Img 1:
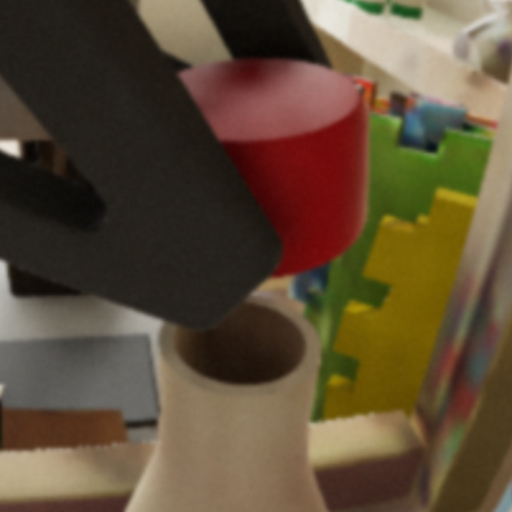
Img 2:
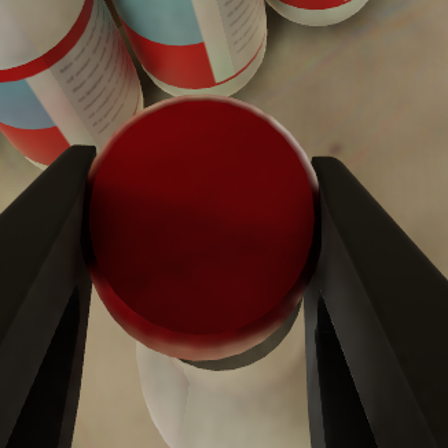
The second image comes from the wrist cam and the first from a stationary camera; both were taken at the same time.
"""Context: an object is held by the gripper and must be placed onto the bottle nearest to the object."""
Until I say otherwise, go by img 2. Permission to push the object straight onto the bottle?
No. Swing the object's tail end 8° left and 5° toward the top of the picture, pivoting on its bottom. Then push it straight on.
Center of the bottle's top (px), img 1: [240, 340]
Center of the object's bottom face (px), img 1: [255, 211]
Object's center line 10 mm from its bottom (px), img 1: [252, 131]
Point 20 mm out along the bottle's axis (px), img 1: [252, 201]
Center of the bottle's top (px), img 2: [220, 278]
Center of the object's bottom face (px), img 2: [200, 235]
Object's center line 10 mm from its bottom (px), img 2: [201, 219]
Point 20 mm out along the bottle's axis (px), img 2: [200, 237]
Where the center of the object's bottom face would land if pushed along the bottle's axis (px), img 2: [219, 274]
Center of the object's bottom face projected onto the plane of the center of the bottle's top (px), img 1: [244, 340]
